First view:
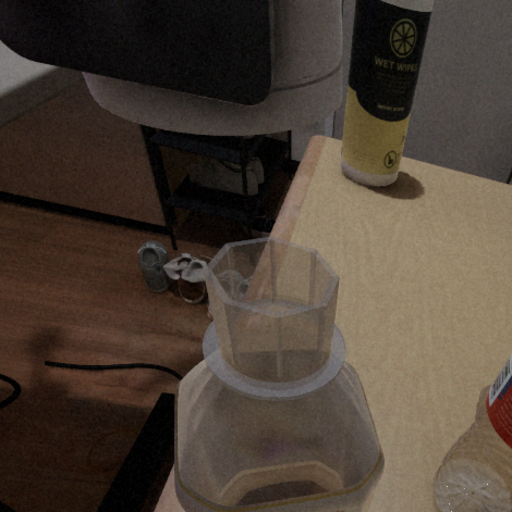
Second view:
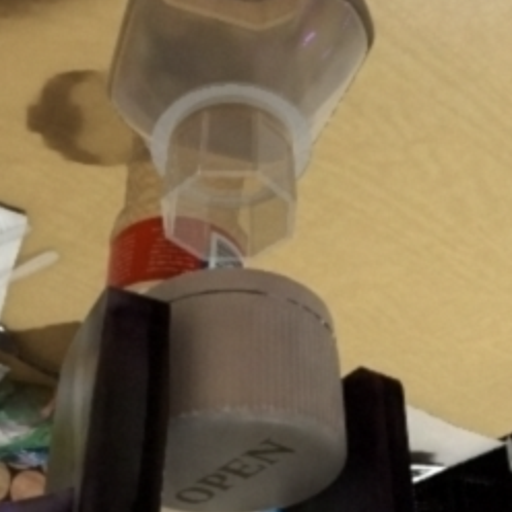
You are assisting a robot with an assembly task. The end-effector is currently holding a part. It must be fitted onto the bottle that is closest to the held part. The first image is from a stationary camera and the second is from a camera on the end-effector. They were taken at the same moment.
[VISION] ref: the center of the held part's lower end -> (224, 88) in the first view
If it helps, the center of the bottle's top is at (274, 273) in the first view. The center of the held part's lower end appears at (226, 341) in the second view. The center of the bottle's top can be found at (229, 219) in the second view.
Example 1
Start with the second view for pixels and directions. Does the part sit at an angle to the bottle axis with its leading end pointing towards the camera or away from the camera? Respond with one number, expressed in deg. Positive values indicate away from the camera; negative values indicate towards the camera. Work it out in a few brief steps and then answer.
Leading end at (226, 341)
20 mm back along its center line: (231, 467)
If it were straight, that would be at (224, 473)
The difference has a component of 5.3 px towards the camera
At about 2.64 px/mm, that's 5.3 / 2.64 = 2.0 mm
Its tail end leans asin(2.0 / 20) = 6° that way, so its leading end points away from the camera
So: +6

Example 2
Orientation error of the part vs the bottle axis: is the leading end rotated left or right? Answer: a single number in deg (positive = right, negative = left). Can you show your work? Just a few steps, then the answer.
Leading end at (226, 341)
20 mm back along its center line: (231, 467)
If it were straight, that would be at (224, 473)
The difference has a component of 6.8 px right
At about 7.88 px/mm, that's 6.8 / 7.88 = 0.9 mm
Its tail end leans asin(0.9 / 20) = 3° that way, so its leading end points left
So: -3

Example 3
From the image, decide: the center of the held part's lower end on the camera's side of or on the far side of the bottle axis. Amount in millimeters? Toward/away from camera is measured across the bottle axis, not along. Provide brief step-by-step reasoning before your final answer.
The second view: leading end at (226, 341), bottle at (229, 219)
The first view: leading end at (224, 88), bottle at (274, 273)
Let g be the gap along the axis, d the offset away from the second view's camera, and s the offset to the right in the second view
s ≈ 0.1 mm
In the second view it looks 17.6 mm out along the axis: 0.72 g + 0.69 d = 17.6
In the first view it looks -5.3 mm across the axis (right is positive): 0.93 d - 0.38 s = -5.3
Solving: g = 29.9 mm, d = -5.7 mm
So: 5.7 mm to the camera's side
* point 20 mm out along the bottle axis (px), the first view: (269, 165)
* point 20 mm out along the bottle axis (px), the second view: (227, 309)
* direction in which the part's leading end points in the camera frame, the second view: [-0.06, -0.78, 0.63]
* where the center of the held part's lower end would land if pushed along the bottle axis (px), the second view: (230, 197)
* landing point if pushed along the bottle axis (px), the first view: (246, 278)
